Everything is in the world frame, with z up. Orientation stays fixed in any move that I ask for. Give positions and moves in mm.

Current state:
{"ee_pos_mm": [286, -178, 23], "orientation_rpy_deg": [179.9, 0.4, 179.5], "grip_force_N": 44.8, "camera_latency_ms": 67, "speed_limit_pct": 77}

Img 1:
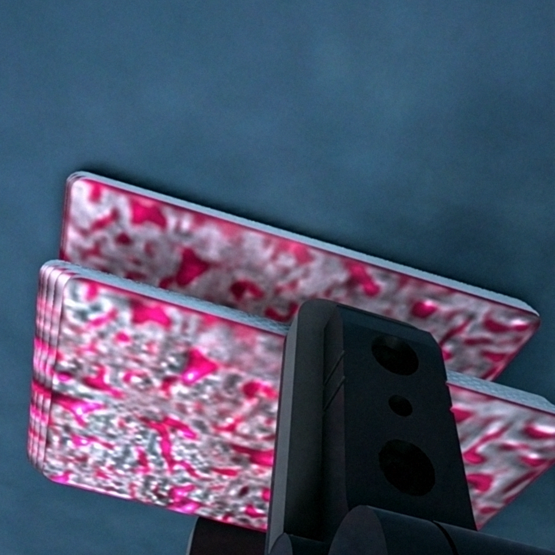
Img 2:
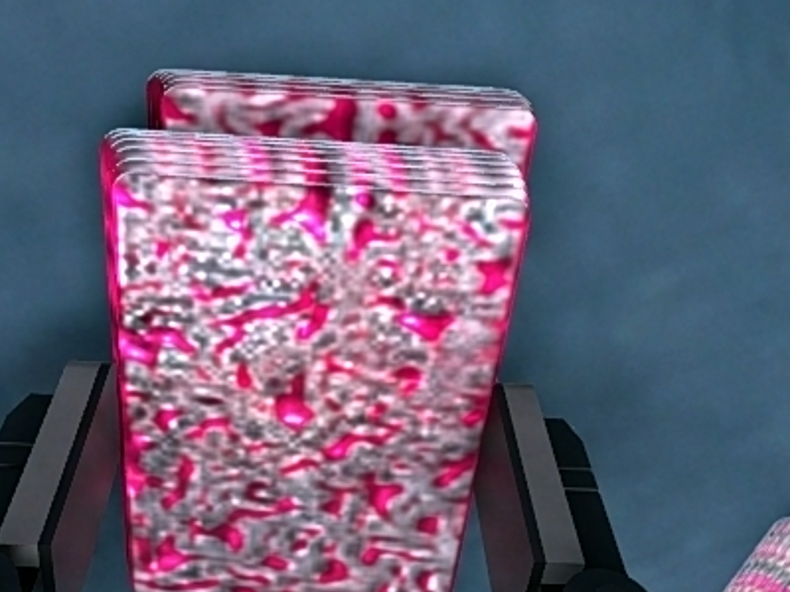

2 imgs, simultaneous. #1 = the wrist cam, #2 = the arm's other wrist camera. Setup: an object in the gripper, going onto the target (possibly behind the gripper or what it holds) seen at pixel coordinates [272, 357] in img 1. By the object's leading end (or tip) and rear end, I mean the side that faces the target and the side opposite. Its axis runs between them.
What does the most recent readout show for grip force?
44.8 N

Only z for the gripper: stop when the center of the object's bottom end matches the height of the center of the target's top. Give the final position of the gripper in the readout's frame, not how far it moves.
[286, -178, 9]
